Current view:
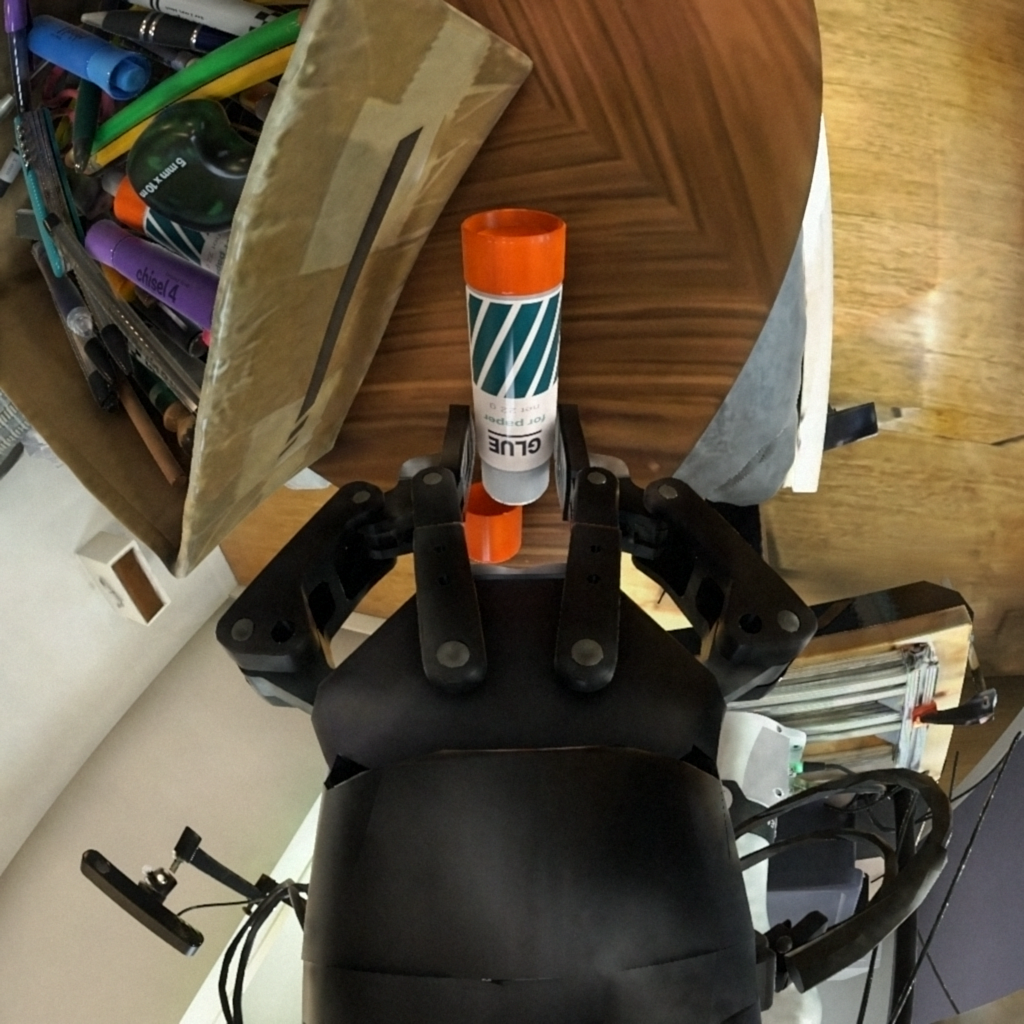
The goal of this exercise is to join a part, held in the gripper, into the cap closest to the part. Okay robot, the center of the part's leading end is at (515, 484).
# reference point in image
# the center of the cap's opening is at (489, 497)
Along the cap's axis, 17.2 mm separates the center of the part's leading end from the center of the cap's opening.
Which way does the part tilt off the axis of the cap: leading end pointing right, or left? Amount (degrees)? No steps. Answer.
Right, 1 deg
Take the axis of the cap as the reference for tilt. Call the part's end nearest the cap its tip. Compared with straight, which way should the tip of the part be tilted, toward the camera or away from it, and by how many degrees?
Toward the camera, 13°
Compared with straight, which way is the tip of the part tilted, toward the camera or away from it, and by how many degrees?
Away from the camera, 13°
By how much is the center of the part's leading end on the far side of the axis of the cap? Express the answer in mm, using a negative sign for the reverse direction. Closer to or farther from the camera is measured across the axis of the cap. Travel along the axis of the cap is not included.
-17
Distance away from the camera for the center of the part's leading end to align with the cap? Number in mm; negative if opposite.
+17
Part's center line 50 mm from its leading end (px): (514, 371)
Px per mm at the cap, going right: 2.4
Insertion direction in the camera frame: [0.00, 0.82, 0.58]
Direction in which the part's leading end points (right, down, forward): [0.01, 0.67, 0.75]
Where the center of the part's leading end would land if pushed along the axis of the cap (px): (515, 521)
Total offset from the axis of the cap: 20 mm
